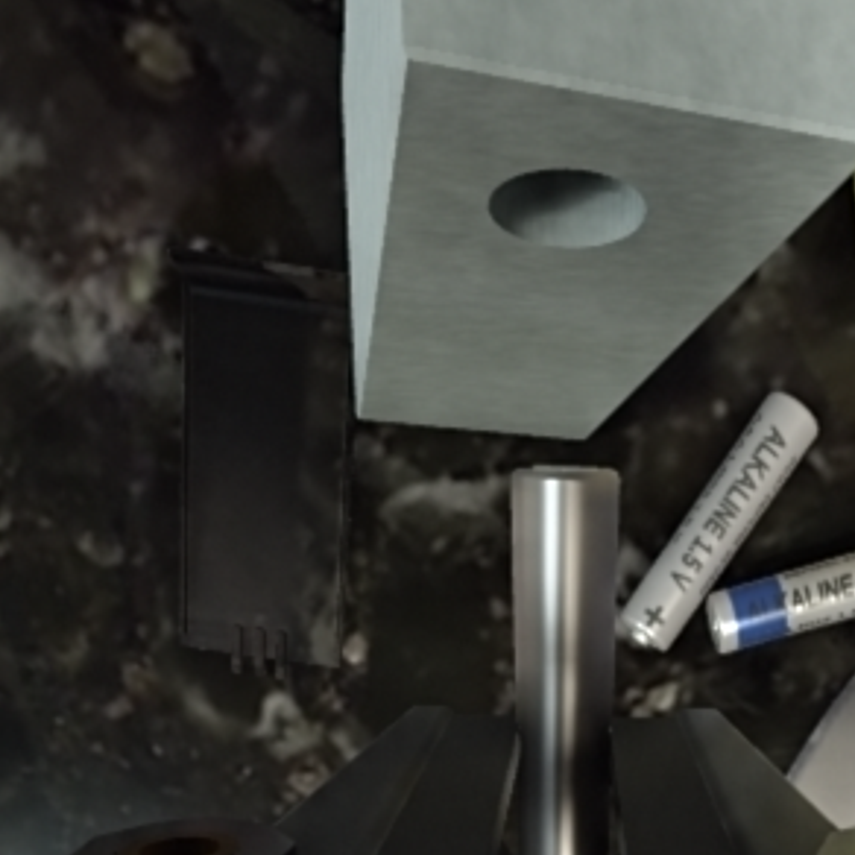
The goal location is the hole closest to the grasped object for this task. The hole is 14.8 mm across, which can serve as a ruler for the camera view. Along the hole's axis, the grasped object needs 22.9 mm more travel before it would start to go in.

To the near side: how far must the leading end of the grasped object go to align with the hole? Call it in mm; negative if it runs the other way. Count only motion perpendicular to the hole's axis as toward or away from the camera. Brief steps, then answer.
Leading end at [565, 467], hole at [567, 211]
Gap along the axis ≈ 22.9 mm
Pushed straight in, it lands at [570, 173]
Its miss has a component of 37.8 px to the near side
Scale that way ≈ 5.68 px/mm
Offset = 37.8 / 5.68 = 6.7 mm
=> -6.7
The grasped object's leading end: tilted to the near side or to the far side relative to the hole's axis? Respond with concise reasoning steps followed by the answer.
If it were straight, the grasped object would be seen about 78° from end-on
It's seen about 90° from end-on
Its rear end leans 90 - 78 = 12° to the far side, so its leading end points to the near side
=> Near side
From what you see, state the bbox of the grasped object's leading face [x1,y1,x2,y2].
[511, 466, 619, 468]
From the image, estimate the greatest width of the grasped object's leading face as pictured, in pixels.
109
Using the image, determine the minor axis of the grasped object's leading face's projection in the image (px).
1
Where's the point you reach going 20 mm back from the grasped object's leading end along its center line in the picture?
[564, 685]
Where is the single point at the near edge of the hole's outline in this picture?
[567, 168]
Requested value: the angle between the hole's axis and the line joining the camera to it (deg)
68
